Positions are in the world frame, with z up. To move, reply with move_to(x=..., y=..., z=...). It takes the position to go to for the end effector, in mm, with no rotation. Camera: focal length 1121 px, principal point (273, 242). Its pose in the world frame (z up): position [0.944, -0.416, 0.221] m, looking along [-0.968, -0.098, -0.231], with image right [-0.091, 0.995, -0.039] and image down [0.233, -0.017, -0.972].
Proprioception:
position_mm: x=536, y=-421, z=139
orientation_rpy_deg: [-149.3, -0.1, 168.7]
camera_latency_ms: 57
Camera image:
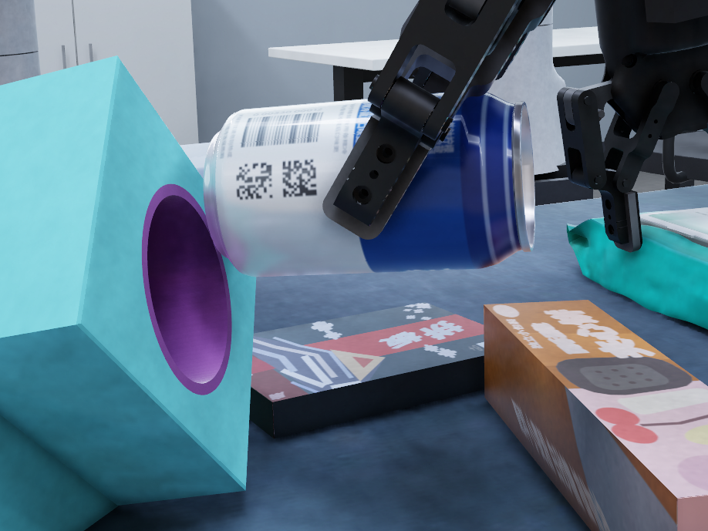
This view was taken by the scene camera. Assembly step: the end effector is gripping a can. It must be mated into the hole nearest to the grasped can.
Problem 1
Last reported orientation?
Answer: [-149.3, -0.1, 168.7]

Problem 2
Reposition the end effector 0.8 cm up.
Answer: move_to(x=536, y=-421, z=147)

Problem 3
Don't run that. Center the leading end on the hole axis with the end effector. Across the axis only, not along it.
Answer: move_to(x=567, y=-421, z=112)
